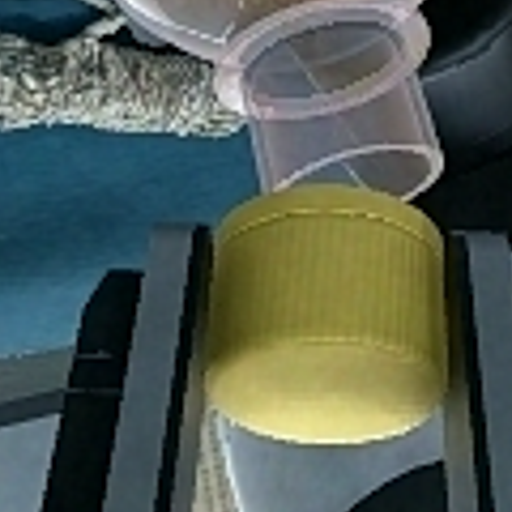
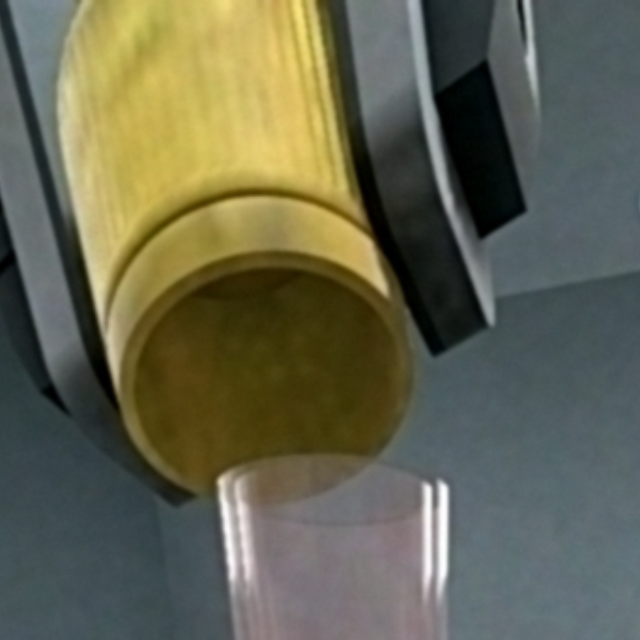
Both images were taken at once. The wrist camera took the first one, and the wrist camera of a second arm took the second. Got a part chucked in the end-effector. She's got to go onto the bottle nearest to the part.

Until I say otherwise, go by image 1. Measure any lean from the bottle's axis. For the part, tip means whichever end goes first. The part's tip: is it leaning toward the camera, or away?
away
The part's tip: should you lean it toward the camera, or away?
toward
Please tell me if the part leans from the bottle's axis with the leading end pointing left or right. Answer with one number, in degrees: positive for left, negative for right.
-14
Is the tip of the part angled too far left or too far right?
Too far right
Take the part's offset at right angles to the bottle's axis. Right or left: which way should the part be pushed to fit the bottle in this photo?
It should be pushed to the right.
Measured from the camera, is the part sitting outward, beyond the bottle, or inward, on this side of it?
Outward
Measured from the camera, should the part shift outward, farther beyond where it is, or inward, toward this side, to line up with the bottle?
Inward
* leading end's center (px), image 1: (328, 249)
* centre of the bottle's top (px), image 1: (356, 187)
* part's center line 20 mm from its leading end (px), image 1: (324, 396)
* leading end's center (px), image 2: (271, 402)
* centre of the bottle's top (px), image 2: (333, 493)
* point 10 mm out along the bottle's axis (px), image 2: (326, 358)
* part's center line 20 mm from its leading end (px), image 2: (219, 142)
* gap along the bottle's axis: 6.7 mm
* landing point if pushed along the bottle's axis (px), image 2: (278, 491)
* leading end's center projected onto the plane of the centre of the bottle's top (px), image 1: (317, 203)
